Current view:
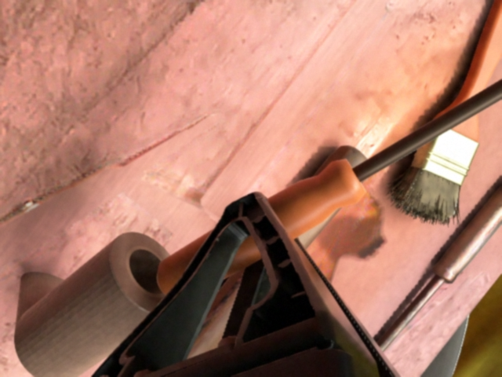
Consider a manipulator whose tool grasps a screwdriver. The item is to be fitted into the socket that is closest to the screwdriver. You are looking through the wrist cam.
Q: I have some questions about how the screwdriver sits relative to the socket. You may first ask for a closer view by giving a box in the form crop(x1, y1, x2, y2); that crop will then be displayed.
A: crop(110, 127, 360, 377)
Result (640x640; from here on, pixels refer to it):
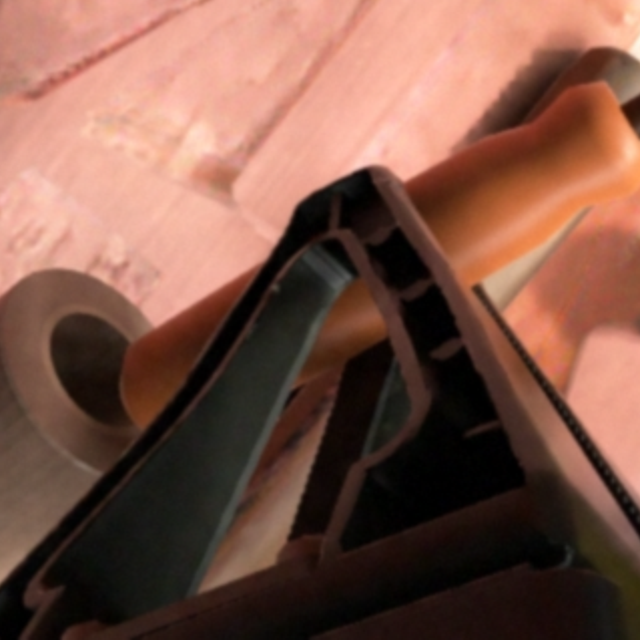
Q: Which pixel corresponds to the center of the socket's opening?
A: [101, 368]
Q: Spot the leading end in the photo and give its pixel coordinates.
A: [141, 403]
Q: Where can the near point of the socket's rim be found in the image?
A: [66, 393]
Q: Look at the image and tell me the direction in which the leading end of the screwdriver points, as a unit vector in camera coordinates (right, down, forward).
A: [-0.82, 0.50, 0.27]
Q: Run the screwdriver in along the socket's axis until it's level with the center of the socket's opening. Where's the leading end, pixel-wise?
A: [128, 412]
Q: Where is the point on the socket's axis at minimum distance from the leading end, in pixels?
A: [113, 359]
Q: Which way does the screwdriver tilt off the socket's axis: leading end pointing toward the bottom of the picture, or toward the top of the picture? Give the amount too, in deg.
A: up, 5.0°
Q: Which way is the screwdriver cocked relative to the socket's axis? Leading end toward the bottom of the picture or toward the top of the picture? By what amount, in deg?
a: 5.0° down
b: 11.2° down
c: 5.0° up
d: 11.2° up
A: c
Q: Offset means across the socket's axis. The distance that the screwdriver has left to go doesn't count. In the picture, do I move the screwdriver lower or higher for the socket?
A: Move it higher in the picture.
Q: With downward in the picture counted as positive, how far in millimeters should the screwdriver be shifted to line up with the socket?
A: -7 mm
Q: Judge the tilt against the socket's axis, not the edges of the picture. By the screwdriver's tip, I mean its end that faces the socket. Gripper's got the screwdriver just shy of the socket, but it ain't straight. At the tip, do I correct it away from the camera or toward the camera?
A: Away
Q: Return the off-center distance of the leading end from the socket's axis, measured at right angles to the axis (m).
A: 0.007 m
